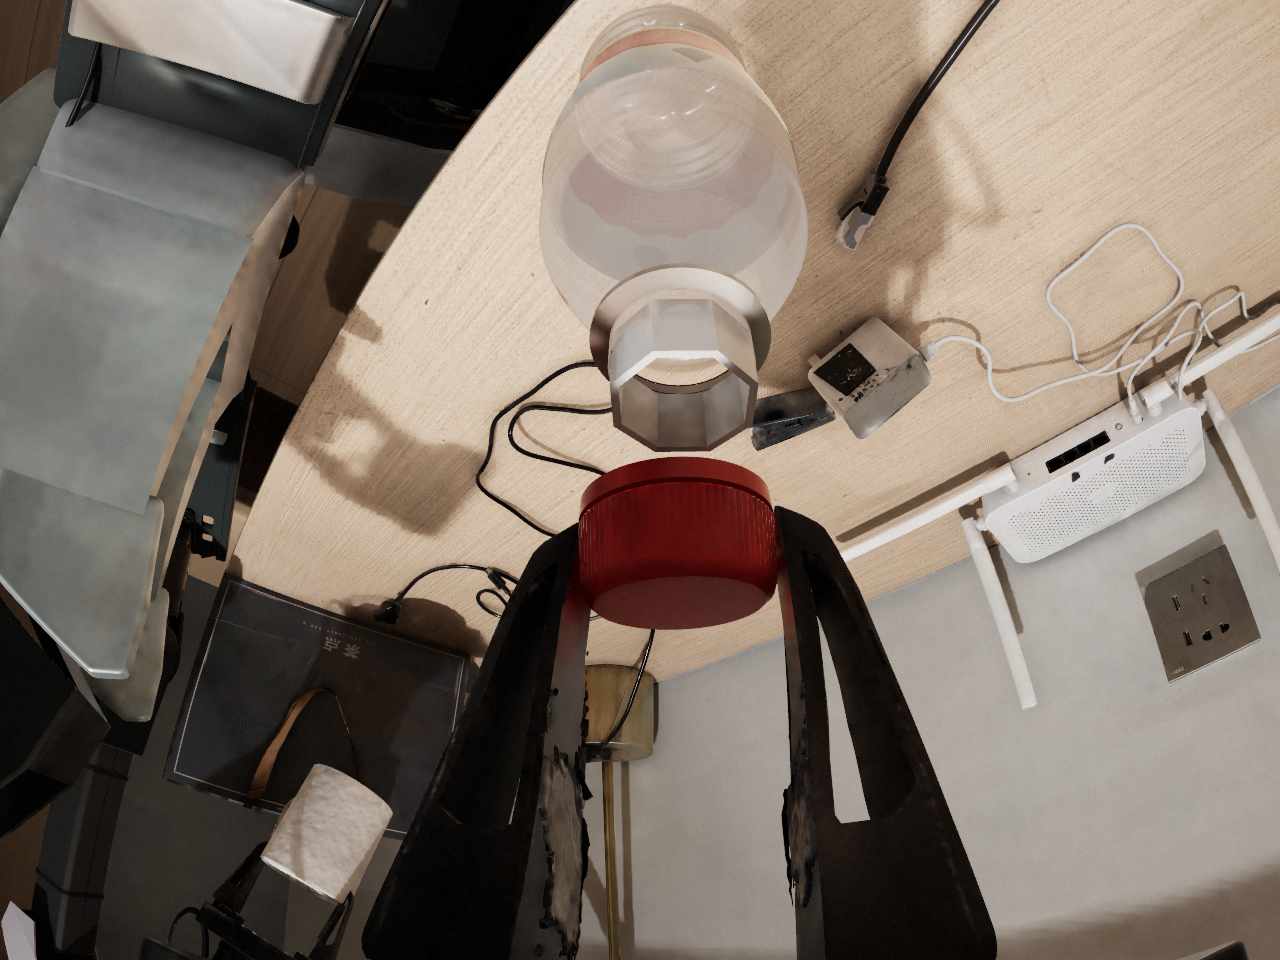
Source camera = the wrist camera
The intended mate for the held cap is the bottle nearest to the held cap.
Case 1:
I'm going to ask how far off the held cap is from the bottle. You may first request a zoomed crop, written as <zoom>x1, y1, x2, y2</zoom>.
<zoom>450, 140, 910, 600</zoom>
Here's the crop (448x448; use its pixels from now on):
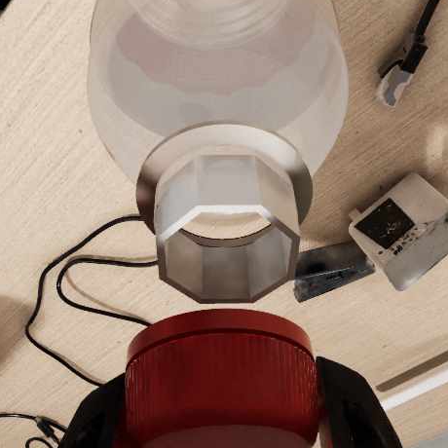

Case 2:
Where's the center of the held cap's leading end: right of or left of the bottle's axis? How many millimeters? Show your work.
Leading end at (219, 356), bottle at (227, 259)
Gap along the axis ≈ 14.0 mm
Pushed straight on, it lands at (217, 292)
Its miss has a component of 11.9 px left
Scale that way ≈ 5.74 px/mm
Offset = 11.9 / 5.74 = 2.1 mm
=> 2.1 mm left

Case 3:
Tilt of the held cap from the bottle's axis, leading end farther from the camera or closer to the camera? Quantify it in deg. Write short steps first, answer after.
If it were straight, the held cap would be seen about 55° from end-on
It's seen about 63° from end-on
Its tail end leans 63 - 55 = 8° farther from the camera, so its leading end points closer to the camera
=> 8° closer

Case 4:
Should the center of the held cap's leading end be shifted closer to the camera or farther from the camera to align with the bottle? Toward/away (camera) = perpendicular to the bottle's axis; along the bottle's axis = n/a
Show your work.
Leading end at (219, 356), bottle at (227, 259)
Gap along the axis ≈ 14.0 mm
Pushed straight on, it lands at (217, 292)
Its miss has a component of 32.6 px farther from the camera
Scale that way ≈ 3.84 px/mm
Offset = 32.6 / 3.84 = 8.5 mm
=> Closer
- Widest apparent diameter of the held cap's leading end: 186 px
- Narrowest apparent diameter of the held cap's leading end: 85 px
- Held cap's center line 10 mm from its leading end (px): (222, 412)
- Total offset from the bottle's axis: 8.7 mm
